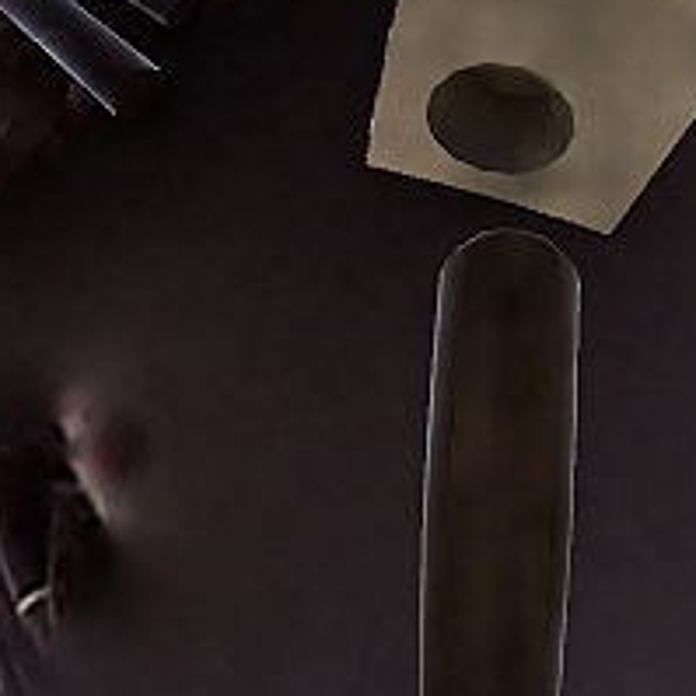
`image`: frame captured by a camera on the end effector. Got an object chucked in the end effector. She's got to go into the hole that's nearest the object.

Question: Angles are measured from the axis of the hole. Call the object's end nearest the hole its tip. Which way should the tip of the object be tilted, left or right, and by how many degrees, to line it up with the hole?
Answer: Right, 7 degrees
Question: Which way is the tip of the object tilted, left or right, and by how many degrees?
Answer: Left, 7 degrees
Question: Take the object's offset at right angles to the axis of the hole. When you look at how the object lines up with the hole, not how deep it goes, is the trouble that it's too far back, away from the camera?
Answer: Yes
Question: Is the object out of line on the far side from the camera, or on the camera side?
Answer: On the far side from the camera, 14.8 mm.
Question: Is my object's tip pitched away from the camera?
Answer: No.
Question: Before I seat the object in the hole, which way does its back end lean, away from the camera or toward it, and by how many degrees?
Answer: Away from the camera, by 7 degrees.
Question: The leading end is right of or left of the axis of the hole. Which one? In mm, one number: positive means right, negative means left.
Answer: 8.5
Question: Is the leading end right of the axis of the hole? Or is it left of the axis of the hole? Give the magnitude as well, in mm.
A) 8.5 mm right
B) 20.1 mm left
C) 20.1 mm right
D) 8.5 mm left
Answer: A
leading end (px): [511, 254]
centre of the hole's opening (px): [499, 122]
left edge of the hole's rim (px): [425, 109]
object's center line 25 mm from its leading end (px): [505, 360]
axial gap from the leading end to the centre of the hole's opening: 25.1 mm
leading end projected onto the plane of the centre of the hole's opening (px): [526, 175]
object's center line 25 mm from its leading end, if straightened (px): [492, 351]
